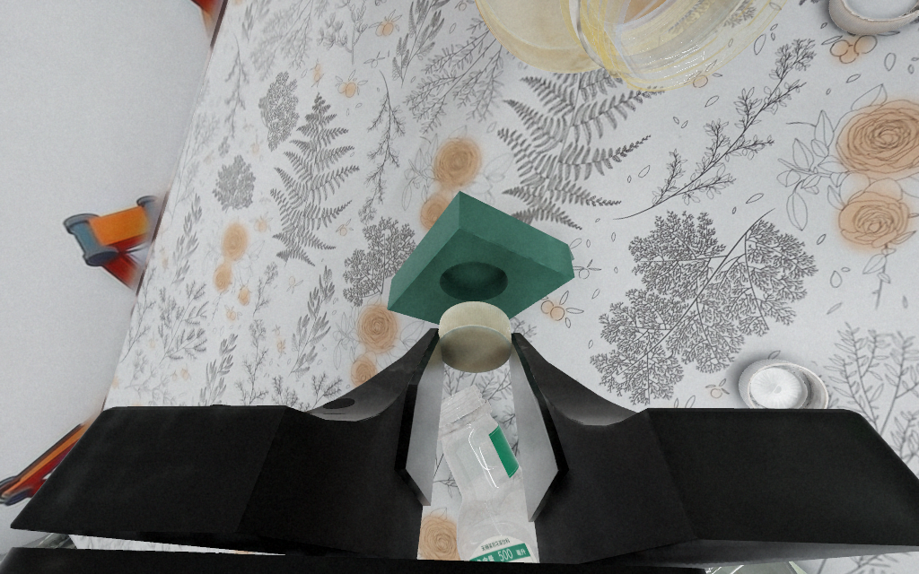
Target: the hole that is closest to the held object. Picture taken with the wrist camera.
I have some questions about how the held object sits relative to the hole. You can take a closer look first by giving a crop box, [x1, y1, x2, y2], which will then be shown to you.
[380, 250, 540, 410]
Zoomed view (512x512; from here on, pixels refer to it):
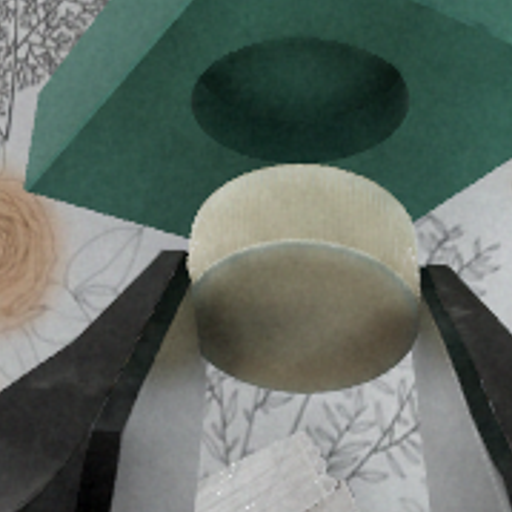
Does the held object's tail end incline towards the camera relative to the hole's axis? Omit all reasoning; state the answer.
yes
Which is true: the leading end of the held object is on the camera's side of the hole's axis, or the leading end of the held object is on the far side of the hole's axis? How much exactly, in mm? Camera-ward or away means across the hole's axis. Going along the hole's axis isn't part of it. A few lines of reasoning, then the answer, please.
Leading end at (302, 246), hole at (299, 106)
Gap along the axis ≈ 20.1 mm
Pushed straight in, it lands at (301, 122)
Its miss has a component of 16.3 px away from the camera
Scale that way ≈ 3.92 px/mm
Offset = 16.3 / 3.92 = 4.2 mm
Answer: 4.2 mm to the far side
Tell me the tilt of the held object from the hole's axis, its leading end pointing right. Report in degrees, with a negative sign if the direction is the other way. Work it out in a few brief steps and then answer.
Leading end at (302, 246)
10 mm back along its center line: (301, 304)
If it were straight, that would be at (303, 315)
The difference has a component of 1.8 px left
At about 7.74 px/mm, that's 1.8 / 7.74 = 0.2 mm
Its tail end leans asin(0.2 / 10) = 1° that way, so its leading end points right
Answer: 1
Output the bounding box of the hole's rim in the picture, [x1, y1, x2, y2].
[191, 37, 408, 163]
